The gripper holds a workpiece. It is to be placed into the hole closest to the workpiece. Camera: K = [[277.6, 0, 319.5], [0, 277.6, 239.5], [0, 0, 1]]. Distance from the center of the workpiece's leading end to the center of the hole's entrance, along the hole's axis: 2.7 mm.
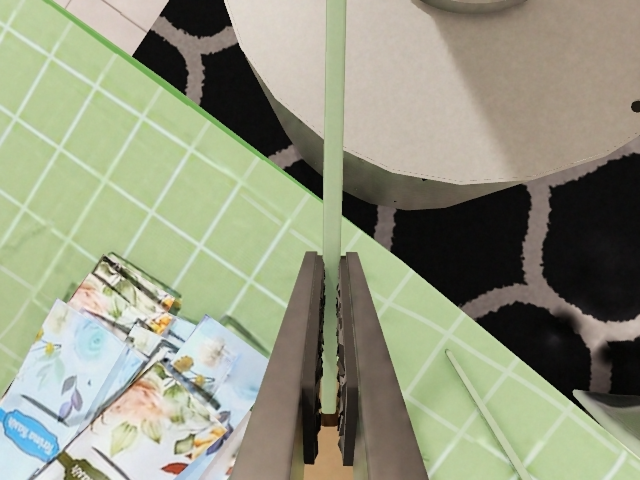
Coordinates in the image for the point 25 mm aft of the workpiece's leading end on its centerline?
(329, 372)

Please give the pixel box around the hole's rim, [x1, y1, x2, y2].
[320, 409, 338, 426]

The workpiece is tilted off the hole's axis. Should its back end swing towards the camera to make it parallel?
yes

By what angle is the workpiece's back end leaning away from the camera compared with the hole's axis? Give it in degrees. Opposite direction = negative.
2

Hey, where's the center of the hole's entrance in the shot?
(329, 417)

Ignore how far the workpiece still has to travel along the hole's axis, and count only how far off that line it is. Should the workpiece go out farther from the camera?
No

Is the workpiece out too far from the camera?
Yes

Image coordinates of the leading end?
(328, 408)

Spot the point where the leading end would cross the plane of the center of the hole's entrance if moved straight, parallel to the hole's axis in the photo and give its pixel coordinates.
(329, 411)

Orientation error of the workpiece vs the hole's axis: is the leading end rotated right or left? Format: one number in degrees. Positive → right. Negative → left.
-5

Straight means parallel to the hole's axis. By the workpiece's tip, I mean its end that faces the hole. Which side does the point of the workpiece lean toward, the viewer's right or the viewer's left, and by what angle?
The viewer's left, 5°

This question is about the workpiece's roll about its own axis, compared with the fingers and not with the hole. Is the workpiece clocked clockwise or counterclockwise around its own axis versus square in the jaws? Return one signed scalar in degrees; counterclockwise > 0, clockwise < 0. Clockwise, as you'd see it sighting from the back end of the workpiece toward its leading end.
0

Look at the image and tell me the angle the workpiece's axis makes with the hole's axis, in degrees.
6
